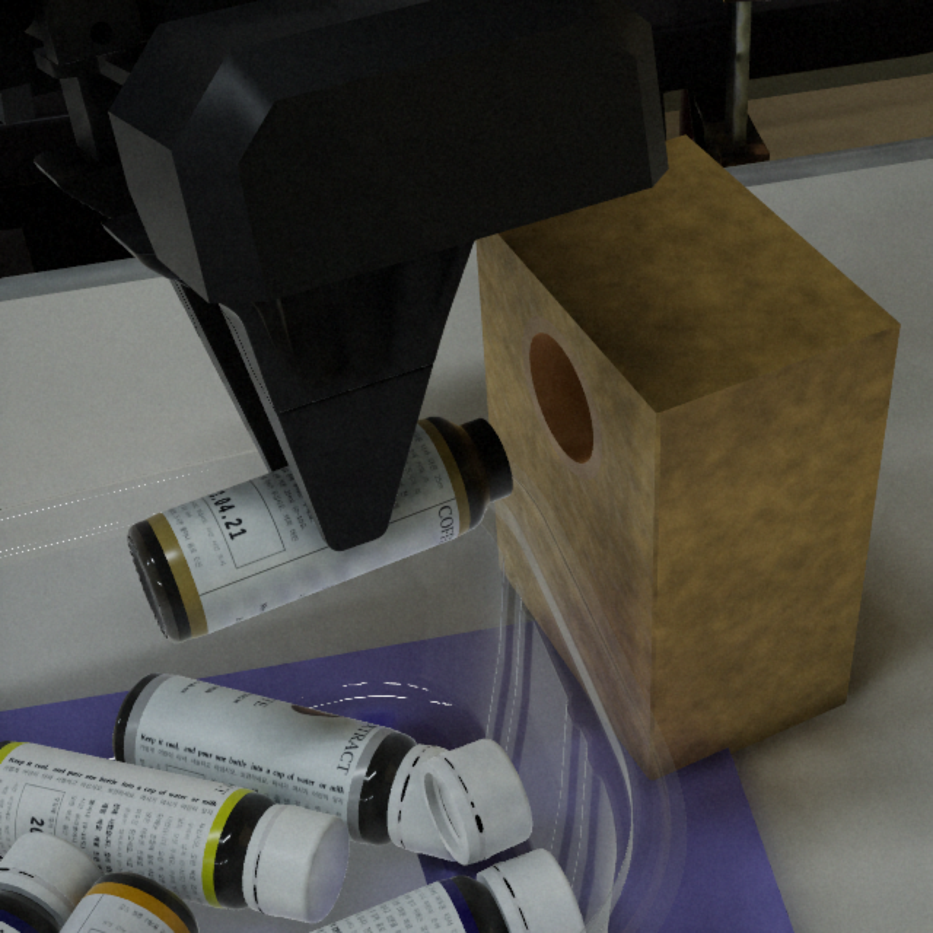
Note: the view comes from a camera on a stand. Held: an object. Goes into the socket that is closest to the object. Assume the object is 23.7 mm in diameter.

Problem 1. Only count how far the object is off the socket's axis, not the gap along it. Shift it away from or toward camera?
Toward
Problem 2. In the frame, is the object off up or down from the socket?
down
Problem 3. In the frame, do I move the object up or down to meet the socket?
up
